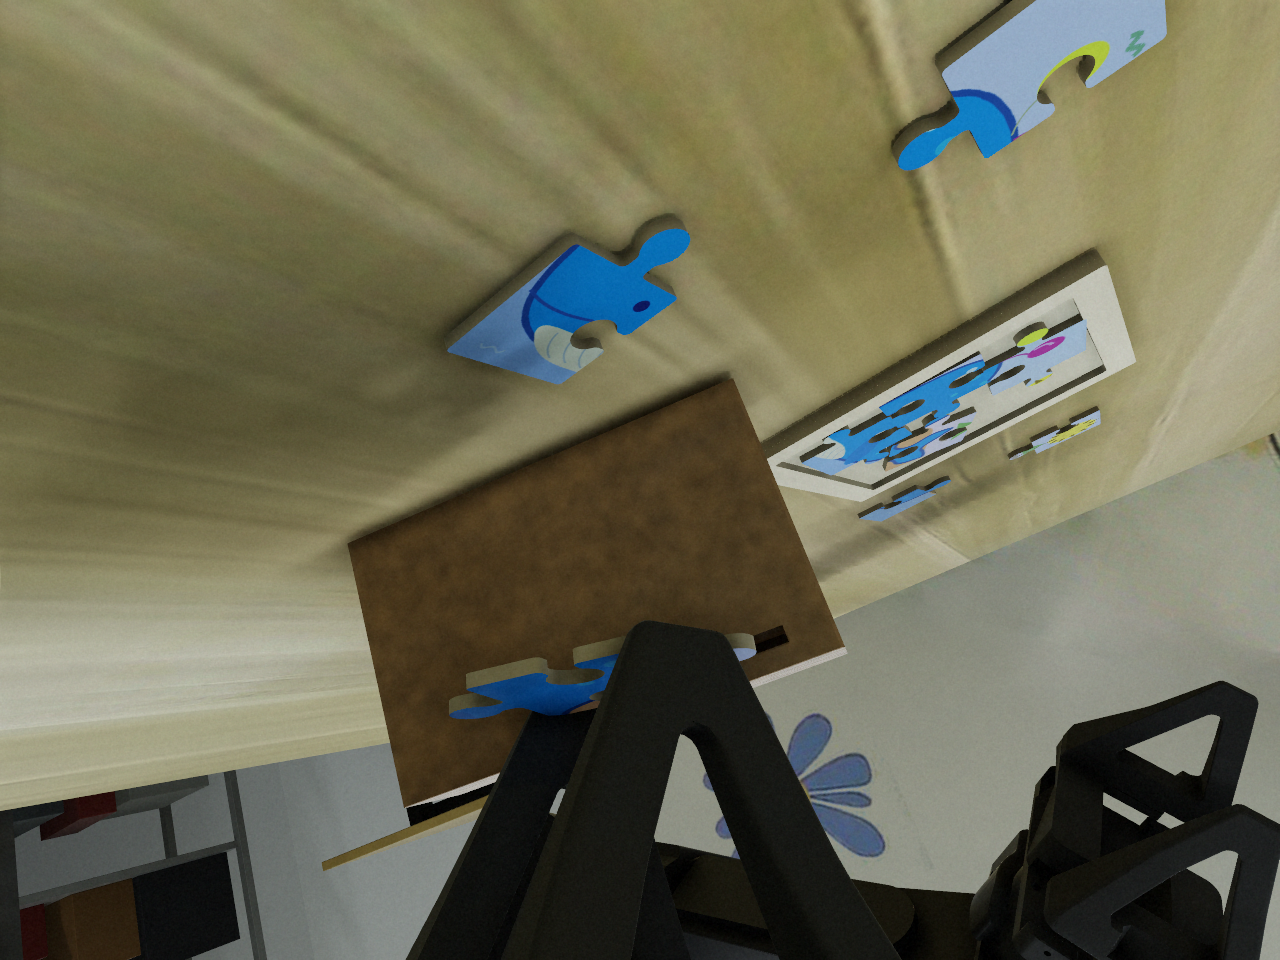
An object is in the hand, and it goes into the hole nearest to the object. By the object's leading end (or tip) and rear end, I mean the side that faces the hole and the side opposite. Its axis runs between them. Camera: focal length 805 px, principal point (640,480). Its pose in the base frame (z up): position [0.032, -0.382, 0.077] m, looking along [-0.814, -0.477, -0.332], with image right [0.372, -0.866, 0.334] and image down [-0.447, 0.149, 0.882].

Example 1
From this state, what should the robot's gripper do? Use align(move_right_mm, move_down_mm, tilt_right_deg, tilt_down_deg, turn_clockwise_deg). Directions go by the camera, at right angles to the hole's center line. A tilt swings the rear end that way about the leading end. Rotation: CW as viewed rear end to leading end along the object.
align(-0.5, -3.5, 6, 9, -8)

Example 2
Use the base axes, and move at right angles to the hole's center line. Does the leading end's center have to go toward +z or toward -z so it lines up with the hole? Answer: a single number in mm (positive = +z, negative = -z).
-3.4

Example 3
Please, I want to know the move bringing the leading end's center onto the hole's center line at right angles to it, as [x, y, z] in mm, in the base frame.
[0.5, -0.6, -3.4]

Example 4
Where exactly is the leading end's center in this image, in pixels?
(629,694)

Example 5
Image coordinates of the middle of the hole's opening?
(666,677)

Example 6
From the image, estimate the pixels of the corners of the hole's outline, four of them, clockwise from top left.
(549,712), (782,624), (788,641), (554,728)

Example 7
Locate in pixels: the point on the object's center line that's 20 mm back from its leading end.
(583,673)

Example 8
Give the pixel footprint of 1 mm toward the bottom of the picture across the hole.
4.8

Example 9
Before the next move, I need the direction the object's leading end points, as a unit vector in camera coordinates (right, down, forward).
[0.35, 0.39, 0.85]

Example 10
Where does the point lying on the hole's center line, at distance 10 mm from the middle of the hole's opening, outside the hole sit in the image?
(654,676)

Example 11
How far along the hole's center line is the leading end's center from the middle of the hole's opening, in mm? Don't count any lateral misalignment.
Can't tell exactly when looking along the axis: roughly 21 to 39 mm. A look from the side would help.

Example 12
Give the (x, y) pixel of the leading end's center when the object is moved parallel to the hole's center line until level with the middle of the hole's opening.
(668,694)

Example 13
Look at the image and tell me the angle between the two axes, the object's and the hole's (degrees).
10.4
